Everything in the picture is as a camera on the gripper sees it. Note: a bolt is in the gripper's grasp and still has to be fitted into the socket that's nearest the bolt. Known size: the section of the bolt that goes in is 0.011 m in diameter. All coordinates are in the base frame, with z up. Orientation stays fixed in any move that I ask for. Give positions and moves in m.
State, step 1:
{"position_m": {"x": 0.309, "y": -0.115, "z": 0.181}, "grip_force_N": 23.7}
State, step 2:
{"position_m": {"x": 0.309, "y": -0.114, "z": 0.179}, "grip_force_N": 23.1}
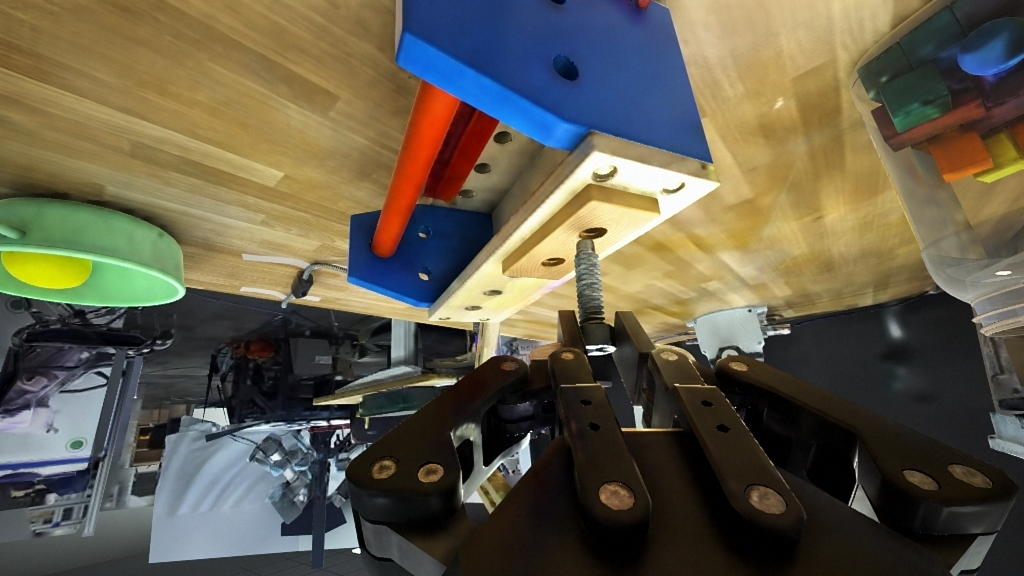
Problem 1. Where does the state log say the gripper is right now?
{"x": 0.309, "y": -0.114, "z": 0.179}
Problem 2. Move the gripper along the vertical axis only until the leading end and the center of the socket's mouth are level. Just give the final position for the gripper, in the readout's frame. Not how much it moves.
{"x": 0.309, "y": -0.114, "z": 0.173}
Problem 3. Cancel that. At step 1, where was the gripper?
{"x": 0.309, "y": -0.115, "z": 0.181}
